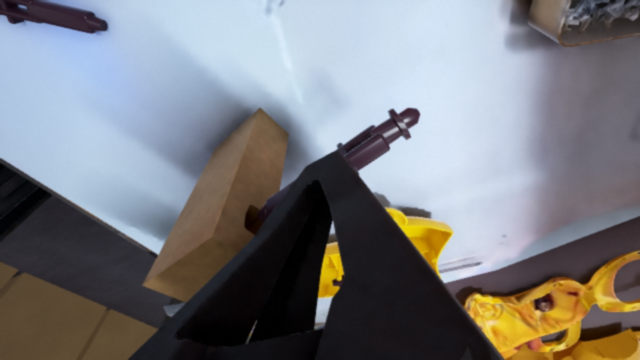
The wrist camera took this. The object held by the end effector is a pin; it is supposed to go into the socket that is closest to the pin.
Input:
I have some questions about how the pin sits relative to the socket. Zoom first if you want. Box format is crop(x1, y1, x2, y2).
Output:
crop(200, 170, 300, 270)
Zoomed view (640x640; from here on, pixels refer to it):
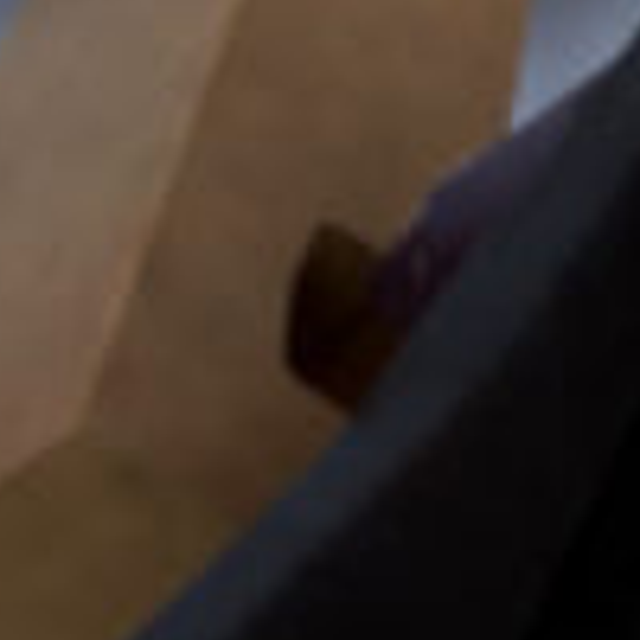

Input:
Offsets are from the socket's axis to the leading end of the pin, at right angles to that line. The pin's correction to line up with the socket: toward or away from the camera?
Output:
Away

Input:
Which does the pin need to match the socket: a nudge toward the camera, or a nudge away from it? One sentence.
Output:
It needs a nudge away from the camera.

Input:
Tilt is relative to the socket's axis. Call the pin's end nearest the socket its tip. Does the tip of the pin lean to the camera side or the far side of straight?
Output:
It leans to the camera side, by 10°.
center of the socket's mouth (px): x=359, y=326
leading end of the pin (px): x=397, y=306
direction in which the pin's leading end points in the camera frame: [-0.80, 0.54, 0.25]
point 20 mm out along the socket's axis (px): x=593, y=171
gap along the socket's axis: 4.8 mm
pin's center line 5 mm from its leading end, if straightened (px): x=455, y=268
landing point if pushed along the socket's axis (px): x=344, y=341
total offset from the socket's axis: 1.9 mm
